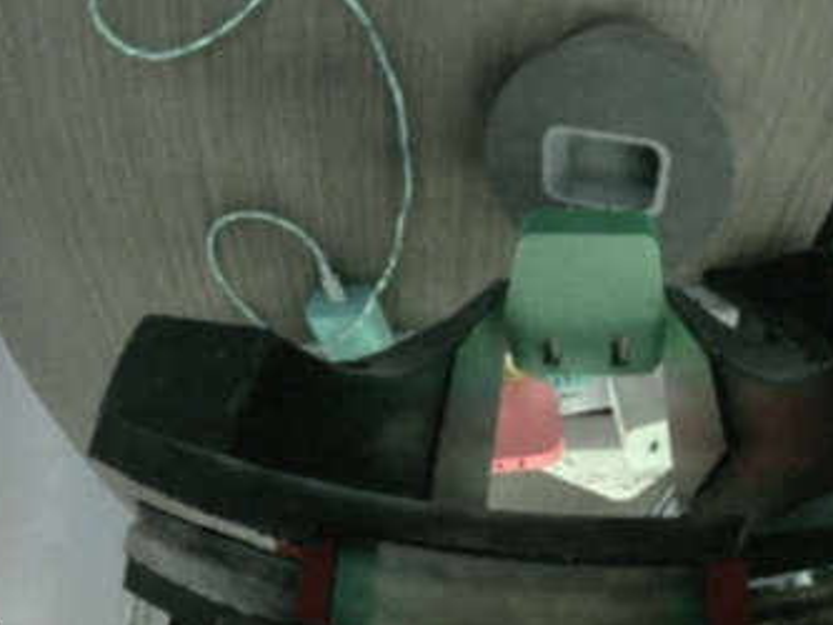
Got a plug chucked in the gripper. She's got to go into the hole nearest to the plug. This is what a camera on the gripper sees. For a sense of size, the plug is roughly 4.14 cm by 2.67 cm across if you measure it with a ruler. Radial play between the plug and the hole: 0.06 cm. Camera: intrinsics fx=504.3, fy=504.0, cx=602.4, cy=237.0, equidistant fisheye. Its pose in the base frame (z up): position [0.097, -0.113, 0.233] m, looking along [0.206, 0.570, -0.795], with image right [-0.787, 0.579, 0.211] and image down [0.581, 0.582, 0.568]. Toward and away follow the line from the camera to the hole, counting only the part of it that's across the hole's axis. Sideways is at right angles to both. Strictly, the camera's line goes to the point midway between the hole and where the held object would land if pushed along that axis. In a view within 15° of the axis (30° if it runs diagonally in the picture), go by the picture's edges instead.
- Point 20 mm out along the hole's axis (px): [588, 195]
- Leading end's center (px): [589, 209]
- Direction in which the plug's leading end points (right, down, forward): [0.00, -0.64, 0.77]

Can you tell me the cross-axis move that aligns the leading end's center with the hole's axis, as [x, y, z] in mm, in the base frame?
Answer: [-1.2, -3.6, -0.9]

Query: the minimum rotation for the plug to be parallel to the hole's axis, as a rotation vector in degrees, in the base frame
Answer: [15, 8, -3]
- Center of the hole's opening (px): [603, 172]
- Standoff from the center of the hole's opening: 23.4 mm

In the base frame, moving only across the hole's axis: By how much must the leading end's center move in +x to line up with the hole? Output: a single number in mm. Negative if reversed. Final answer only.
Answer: -1.2
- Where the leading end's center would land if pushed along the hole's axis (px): [606, 181]
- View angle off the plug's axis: 36.8°
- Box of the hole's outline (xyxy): [550, 130, 662, 213]

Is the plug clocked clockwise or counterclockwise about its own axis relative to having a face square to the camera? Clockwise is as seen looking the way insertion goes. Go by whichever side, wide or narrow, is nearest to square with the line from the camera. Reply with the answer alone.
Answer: Counterclockwise
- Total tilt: 16.8°
